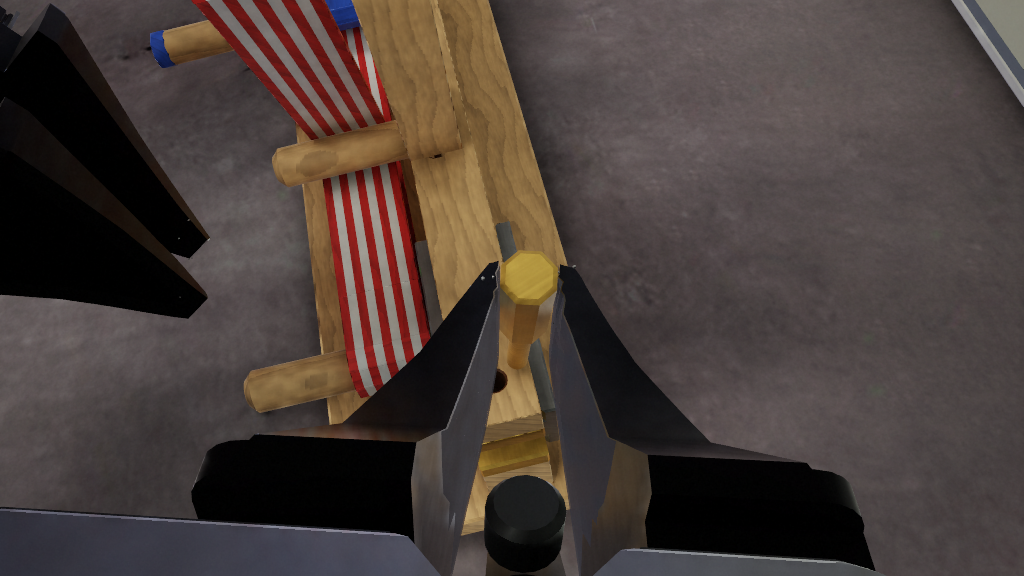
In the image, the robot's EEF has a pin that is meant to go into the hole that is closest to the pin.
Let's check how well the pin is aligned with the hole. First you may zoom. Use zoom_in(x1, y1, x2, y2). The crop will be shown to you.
zoom_in(450, 290, 590, 430)
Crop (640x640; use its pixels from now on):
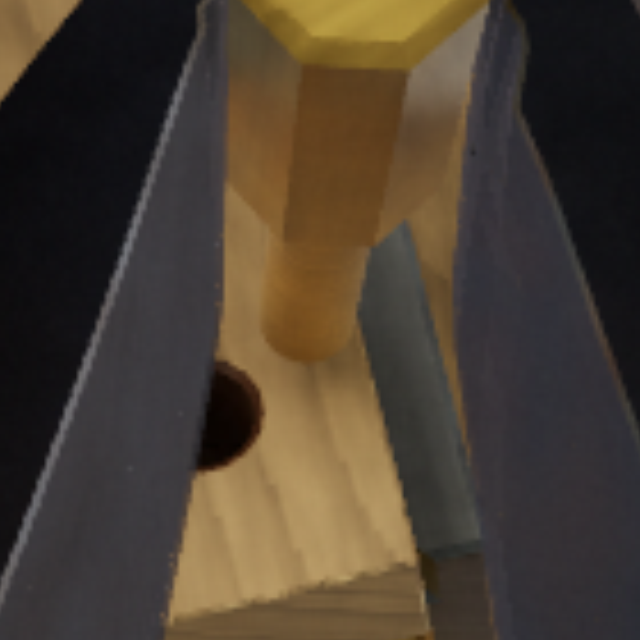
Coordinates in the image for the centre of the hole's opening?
[201, 413]
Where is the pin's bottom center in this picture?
[306, 321]
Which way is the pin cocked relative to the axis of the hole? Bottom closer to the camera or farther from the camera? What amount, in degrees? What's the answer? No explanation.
14 degrees farther
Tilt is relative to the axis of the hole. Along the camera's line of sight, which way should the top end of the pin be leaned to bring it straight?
Away from the camera
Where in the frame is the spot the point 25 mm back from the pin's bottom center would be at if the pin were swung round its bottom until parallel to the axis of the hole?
[267, 131]
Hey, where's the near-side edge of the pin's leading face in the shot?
[316, 367]
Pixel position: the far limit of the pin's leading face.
[295, 275]
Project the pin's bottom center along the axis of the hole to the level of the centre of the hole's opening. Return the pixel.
[308, 334]
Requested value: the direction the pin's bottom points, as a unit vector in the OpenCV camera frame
[-0.03, 0.30, 0.95]
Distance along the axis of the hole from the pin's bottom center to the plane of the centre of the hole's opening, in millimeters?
1.9 mm
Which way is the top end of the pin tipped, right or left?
It's tipped right.
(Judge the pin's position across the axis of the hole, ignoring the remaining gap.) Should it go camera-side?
Yes.
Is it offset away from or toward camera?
Away
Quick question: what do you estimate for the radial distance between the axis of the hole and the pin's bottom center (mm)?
8.5
